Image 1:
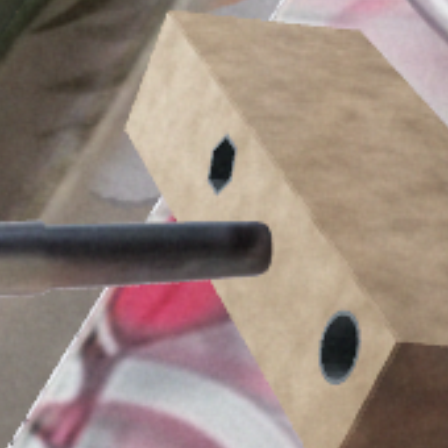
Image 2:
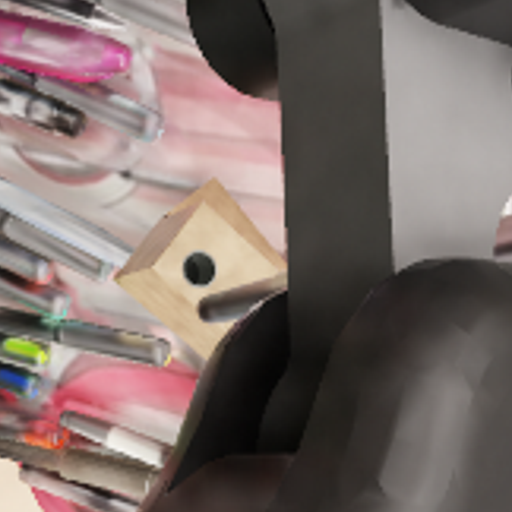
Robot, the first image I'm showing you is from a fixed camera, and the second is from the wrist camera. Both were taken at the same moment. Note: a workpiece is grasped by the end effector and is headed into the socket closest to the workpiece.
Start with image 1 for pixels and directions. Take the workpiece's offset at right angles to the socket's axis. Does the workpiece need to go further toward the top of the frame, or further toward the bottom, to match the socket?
Further toward the bottom
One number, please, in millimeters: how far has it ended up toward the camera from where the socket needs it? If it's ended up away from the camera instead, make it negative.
+1.6 mm
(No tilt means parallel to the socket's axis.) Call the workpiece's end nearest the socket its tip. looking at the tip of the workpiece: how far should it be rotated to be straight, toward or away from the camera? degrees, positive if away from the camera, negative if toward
+19°
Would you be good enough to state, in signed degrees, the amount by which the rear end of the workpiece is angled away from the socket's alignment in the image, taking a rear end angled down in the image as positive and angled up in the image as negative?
+8°
